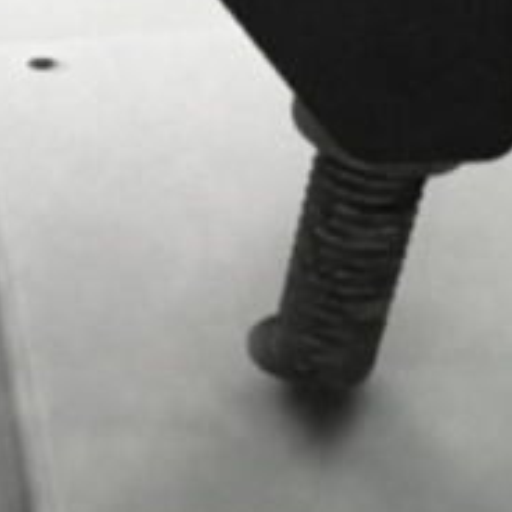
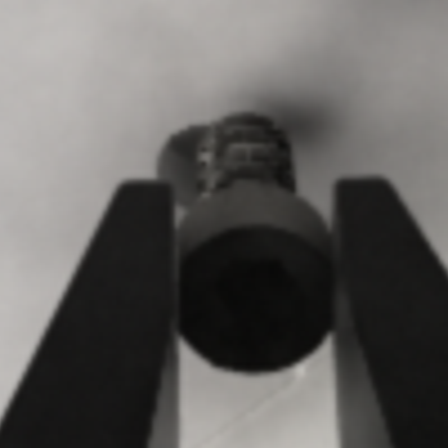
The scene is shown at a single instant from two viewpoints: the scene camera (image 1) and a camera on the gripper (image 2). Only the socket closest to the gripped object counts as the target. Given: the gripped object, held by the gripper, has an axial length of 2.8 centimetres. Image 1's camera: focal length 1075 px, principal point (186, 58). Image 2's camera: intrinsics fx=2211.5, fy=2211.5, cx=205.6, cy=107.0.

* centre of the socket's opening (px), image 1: (301, 345)
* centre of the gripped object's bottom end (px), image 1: (321, 356)
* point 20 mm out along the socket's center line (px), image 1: (322, 128)
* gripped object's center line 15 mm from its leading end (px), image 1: (362, 195)
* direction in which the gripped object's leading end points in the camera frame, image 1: [-0.15, 0.90, 0.42]
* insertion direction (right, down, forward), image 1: [-0.04, 0.92, 0.39]
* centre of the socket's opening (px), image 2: (209, 168)
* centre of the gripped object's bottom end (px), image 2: (243, 153)
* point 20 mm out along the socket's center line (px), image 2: (217, 293)
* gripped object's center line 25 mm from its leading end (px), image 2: (254, 281)
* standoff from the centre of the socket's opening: 2 mm
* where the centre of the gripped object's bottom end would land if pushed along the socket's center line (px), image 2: (242, 142)
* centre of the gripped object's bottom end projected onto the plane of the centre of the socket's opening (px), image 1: (319, 376)
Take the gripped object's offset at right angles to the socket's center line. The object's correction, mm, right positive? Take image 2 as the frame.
-3 mm
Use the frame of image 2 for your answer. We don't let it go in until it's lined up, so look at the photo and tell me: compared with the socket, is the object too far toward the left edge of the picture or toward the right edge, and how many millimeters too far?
Toward the right edge, 3 mm
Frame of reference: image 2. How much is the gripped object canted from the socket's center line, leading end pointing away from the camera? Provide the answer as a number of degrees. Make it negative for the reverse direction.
6.6
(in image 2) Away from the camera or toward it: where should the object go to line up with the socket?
Away from it
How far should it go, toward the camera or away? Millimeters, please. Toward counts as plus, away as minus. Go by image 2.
-2 mm
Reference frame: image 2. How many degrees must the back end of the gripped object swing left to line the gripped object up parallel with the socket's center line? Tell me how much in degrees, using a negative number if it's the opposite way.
-0.5
